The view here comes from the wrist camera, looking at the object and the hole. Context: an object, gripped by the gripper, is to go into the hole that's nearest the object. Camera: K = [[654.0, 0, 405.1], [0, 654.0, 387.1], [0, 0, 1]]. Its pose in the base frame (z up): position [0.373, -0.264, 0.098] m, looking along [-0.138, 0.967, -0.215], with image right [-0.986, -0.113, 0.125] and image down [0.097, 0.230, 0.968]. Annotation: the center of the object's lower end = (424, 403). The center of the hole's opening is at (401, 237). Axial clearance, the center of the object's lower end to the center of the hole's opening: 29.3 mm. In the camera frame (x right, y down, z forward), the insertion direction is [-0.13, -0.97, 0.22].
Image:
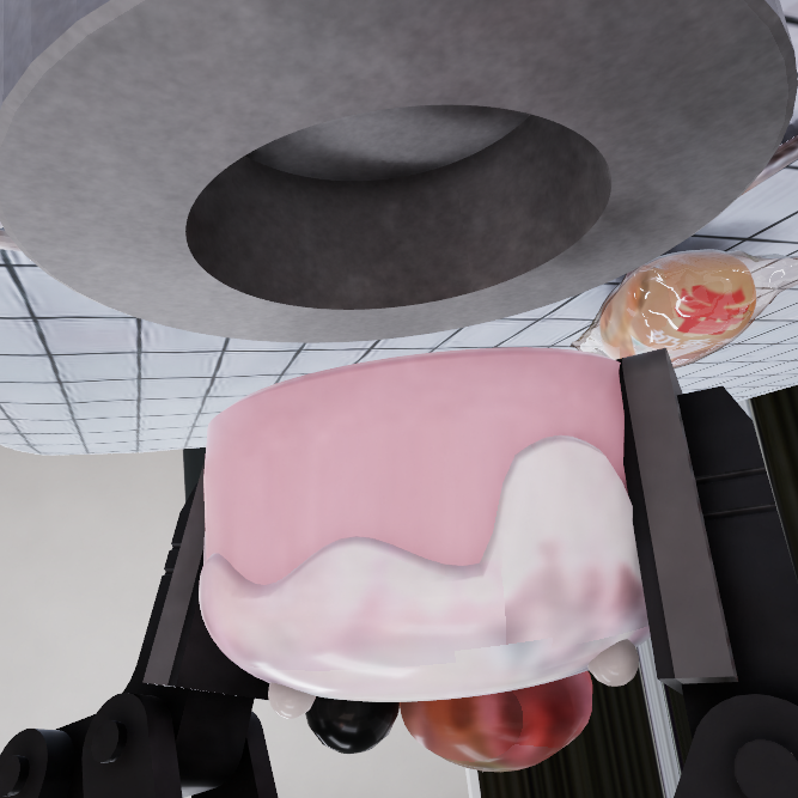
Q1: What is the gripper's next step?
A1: Shift the object 3.4 mm away from the viewer. Then guide it straight in.

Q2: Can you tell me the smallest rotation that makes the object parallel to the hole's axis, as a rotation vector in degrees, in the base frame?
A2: [0, -1, 0]

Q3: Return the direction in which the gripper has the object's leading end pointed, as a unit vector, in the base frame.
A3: [-0.02, 0.00, -1.00]

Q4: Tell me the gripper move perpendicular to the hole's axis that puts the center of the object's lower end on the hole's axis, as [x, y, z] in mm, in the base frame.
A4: [-0.5, 3.4, 0.0]

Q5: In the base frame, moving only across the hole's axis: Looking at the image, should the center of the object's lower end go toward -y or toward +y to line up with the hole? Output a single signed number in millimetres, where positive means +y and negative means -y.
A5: 3.4

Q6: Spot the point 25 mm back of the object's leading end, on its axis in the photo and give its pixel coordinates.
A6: (443, 571)

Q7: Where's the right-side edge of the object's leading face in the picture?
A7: (627, 379)

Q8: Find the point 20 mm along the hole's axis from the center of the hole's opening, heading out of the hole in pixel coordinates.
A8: (416, 351)

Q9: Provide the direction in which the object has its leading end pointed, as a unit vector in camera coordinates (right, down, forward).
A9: [-0.11, -0.97, 0.22]

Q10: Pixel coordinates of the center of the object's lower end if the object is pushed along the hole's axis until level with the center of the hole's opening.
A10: (400, 228)
